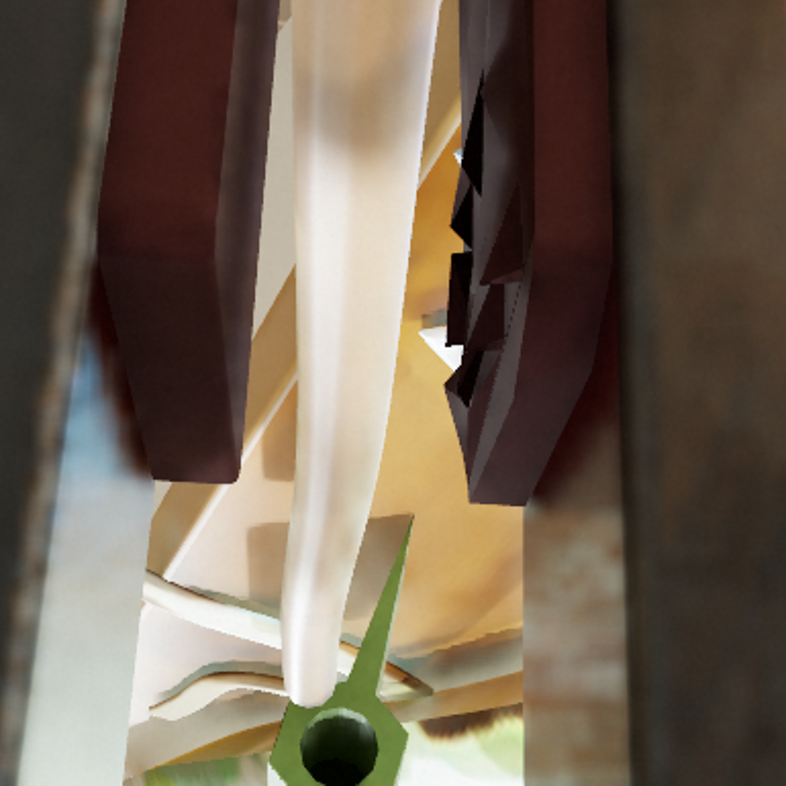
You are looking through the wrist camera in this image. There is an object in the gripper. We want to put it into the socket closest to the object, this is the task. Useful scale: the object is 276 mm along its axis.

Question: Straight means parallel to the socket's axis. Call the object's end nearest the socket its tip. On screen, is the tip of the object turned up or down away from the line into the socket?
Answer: up
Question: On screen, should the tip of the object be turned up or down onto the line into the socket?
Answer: down
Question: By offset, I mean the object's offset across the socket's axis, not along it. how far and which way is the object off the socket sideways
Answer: 5.7 mm left
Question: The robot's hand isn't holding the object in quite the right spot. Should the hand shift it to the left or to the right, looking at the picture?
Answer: It should shift it to the right.
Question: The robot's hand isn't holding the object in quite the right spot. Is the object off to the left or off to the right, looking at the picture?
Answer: It's off to the left.
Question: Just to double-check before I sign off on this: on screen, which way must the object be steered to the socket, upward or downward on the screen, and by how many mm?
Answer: Downward, 5.4 mm
